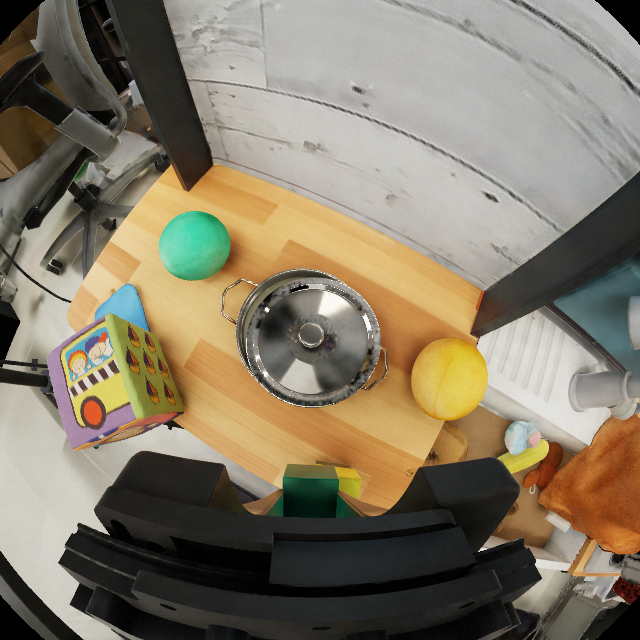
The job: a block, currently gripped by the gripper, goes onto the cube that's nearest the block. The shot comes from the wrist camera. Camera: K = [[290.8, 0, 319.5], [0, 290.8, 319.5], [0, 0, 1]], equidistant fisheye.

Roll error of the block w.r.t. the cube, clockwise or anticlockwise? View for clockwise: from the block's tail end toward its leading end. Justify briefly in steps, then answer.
Across its leading end, its midline runs from (286, 484) to (333, 486)
Matched to the cube, that would run from (286, 482) to (333, 489)
So it's rolled about 7° anticlockwise
=> anticlockwise
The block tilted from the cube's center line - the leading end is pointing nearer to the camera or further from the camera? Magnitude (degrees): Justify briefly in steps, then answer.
If it were straight, the block would be seen about 18° from end-on
It's seen about 19° from end-on
Its tail end leans 19 - 18 = 1° further from the camera, so its leading end points nearer to the camera
=> nearer, 1°
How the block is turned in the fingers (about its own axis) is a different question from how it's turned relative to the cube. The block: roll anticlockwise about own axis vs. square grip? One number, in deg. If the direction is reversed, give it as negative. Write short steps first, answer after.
Across its leading end, its midline runs from (286, 484) to (333, 486)
Square in the fingers, that would run from (286, 485) to (333, 486)
So it's rolled about 1° clockwise
=> -1
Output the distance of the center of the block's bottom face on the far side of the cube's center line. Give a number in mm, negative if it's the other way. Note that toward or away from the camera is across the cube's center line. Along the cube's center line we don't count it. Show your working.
Leading end at (309, 486), cube at (334, 497)
Gap along the axis ≈ 4.0 mm
Pushed straight on, it lands at (310, 484)
Its miss has a component of 15.5 px nearer to the camera
Scale that way ≈ 1.43 px/mm
Offset = 15.5 / 1.43 = 10.8 mm
=> -10.8
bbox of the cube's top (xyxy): [307, 473, 362, 520]
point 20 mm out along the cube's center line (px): (337, 509)
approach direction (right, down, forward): [-0.02, 0.25, 0.97]
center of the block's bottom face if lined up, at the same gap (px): (335, 499)
